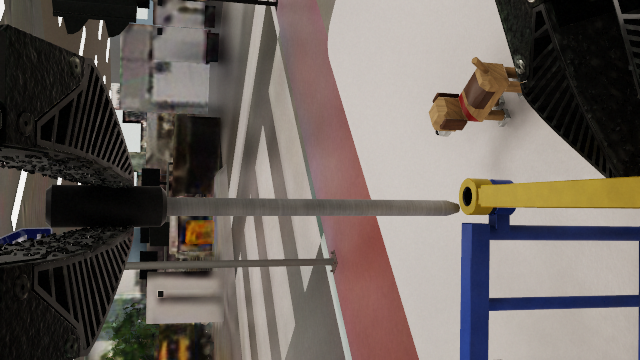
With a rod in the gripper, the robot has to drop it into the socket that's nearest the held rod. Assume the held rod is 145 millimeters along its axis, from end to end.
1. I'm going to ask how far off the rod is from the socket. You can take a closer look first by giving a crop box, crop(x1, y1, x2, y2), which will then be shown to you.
crop(380, 150, 480, 250)
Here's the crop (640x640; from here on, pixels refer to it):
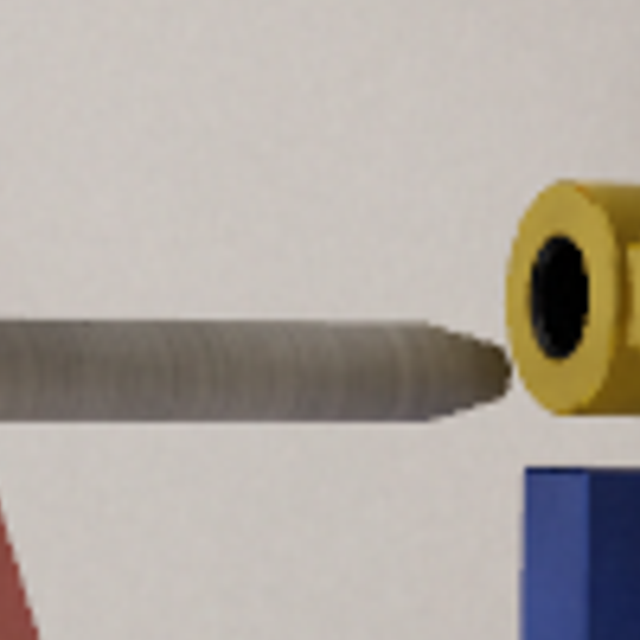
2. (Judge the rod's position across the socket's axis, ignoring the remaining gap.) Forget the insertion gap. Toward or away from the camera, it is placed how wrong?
Too far away from the camera
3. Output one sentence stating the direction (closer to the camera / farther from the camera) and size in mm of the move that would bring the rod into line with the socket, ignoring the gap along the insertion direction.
Move it 2.5 mm closer to the camera.
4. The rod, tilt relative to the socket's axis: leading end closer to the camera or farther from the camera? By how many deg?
Farther, 6 deg
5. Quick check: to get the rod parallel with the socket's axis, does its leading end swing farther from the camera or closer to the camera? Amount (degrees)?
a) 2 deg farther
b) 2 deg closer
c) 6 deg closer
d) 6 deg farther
c
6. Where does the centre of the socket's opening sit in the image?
[558, 297]
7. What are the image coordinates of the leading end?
[495, 372]
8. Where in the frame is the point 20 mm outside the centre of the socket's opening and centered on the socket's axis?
[246, 290]
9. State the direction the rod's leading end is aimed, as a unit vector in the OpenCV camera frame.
[0.93, 0.02, 0.37]
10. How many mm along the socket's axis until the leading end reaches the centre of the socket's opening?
2.7 mm
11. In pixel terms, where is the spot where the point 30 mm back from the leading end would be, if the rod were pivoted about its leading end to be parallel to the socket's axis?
[24, 363]
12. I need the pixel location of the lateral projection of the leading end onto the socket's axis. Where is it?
[516, 296]
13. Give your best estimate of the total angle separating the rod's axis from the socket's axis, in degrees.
6 deg
